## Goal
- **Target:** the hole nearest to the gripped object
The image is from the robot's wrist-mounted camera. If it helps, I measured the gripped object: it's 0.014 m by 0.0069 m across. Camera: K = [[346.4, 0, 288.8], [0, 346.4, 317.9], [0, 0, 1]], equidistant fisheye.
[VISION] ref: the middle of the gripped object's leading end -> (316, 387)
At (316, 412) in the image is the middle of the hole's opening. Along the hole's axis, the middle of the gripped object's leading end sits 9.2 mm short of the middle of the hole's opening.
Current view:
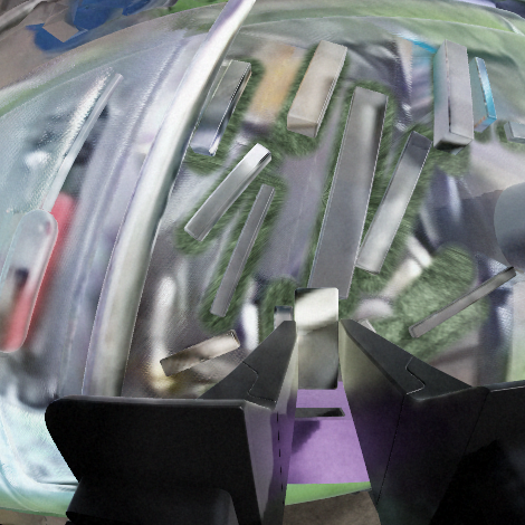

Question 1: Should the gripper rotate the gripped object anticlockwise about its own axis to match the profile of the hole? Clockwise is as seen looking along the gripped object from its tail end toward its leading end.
Yes

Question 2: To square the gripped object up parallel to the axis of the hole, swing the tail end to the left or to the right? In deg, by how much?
Right, 1°

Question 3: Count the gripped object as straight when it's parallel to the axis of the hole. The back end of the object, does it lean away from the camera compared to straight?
No

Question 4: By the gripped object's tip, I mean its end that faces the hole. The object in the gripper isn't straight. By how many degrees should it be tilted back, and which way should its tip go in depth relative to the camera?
5°, tip toward the camera

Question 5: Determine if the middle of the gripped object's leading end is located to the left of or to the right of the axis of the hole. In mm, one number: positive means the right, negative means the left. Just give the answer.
-0.1

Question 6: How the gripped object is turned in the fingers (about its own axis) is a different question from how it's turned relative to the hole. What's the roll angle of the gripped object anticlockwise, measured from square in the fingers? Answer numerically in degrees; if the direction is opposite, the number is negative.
-7
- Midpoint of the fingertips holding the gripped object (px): (313, 335)
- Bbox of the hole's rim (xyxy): [291, 407, 343, 416]
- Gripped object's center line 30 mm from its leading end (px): (316, 297)
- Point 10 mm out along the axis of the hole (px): (317, 384)
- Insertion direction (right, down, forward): [-0.01, 1.00, 0.03]
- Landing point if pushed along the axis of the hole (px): (316, 413)
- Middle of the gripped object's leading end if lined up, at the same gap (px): (317, 386)
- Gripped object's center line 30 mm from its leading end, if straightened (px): (318, 297)
